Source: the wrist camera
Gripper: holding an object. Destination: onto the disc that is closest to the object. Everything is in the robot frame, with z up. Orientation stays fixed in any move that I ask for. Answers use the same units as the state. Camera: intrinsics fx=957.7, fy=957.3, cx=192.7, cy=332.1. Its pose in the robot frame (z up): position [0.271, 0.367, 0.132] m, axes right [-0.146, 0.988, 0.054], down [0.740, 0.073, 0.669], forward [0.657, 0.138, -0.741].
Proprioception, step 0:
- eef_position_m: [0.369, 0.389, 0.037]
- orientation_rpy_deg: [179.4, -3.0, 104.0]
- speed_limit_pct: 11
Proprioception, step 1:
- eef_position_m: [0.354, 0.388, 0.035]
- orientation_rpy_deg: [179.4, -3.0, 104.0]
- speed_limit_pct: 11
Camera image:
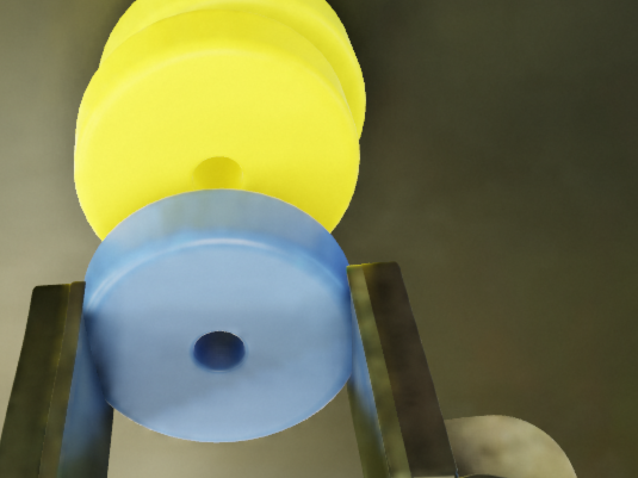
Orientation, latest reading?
[179.4, -3.0, 104.0]
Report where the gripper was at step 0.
[0.369, 0.389, 0.037]
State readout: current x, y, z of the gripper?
[0.354, 0.388, 0.035]
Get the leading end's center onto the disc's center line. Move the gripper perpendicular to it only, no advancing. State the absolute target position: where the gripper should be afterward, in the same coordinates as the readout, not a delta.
[0.338, 0.386, 0.035]
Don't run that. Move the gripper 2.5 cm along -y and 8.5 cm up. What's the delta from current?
[0.000, -0.025, 0.085]
